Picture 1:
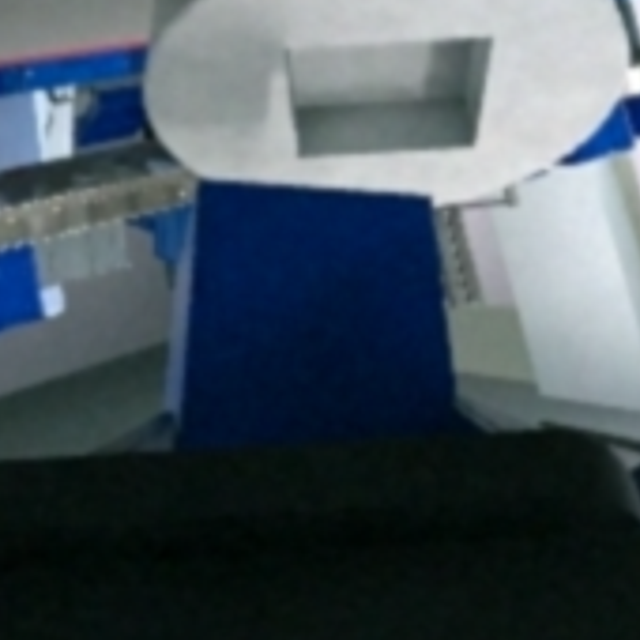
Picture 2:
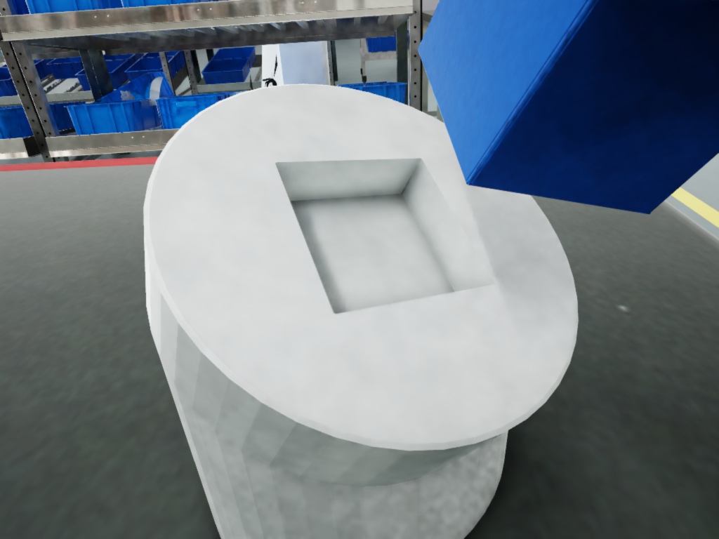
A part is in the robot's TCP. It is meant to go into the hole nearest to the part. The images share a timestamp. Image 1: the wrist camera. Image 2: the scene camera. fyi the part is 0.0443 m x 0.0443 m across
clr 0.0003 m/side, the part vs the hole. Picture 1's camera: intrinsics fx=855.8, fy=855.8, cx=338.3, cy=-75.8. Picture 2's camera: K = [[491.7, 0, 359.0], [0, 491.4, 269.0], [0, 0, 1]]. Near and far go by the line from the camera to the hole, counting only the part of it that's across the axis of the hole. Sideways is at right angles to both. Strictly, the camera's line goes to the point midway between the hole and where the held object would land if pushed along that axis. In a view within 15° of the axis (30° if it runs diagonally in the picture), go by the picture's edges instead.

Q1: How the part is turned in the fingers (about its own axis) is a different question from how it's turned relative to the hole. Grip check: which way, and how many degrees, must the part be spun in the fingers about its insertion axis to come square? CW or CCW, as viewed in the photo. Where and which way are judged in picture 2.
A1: CCW 12°

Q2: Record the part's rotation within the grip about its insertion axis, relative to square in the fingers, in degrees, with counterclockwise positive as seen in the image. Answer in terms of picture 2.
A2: -12°

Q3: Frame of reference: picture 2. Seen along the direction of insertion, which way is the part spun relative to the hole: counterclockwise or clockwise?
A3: It's spun clockwise.

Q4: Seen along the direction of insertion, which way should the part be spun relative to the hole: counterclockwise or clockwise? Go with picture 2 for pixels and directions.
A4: It should be spun counterclockwise.

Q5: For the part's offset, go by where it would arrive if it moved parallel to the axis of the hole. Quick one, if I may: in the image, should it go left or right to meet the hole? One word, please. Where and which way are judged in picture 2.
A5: left

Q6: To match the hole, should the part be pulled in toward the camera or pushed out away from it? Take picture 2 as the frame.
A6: Pulled in
